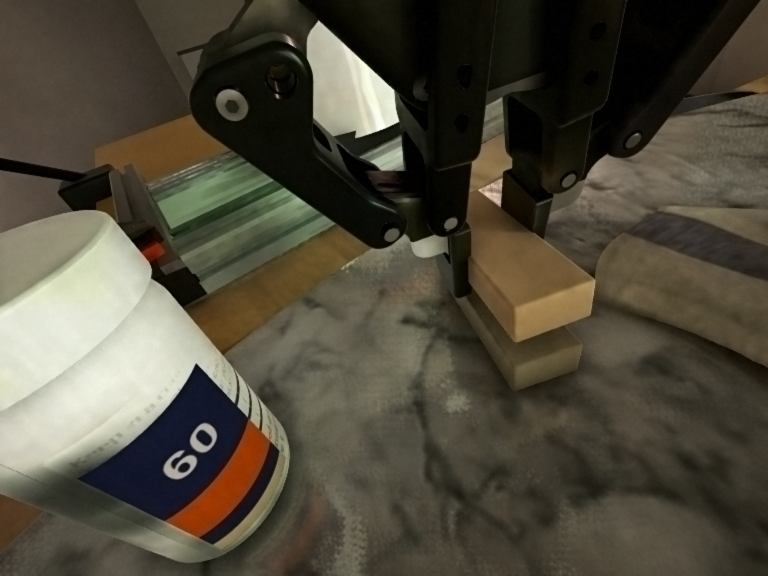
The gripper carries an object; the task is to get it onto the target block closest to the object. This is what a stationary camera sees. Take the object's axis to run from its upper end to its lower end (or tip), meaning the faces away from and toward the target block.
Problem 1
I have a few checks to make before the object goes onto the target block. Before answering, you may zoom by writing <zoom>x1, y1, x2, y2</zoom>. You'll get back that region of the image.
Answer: <zoom>410, 220, 670, 480</zoom>
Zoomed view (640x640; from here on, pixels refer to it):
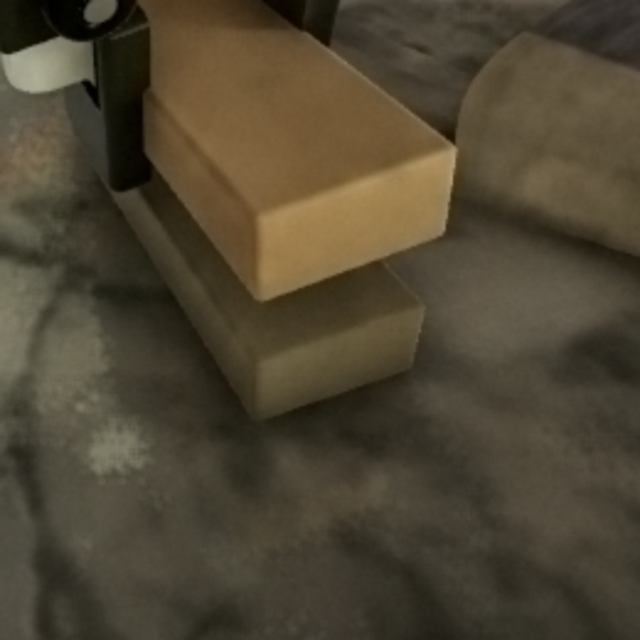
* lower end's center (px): (206, 113)
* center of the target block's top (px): (209, 168)
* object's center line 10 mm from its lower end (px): (202, 61)
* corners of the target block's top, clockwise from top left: (62, 77), (180, 39), (431, 306), (254, 366)
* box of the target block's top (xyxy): [62, 39, 431, 366]
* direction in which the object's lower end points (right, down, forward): [0.26, 0.75, 0.61]
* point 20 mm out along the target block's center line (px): (207, 71)
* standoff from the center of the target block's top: 12.2 mm
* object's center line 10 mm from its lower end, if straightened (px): (205, 61)
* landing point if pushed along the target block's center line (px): (208, 170)
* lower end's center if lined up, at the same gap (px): (208, 111)

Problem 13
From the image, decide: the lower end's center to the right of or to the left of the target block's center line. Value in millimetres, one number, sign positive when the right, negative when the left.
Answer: -0.3

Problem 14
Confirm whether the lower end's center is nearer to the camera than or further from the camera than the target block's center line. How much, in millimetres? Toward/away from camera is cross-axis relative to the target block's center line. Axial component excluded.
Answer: nearer, 0.5 mm
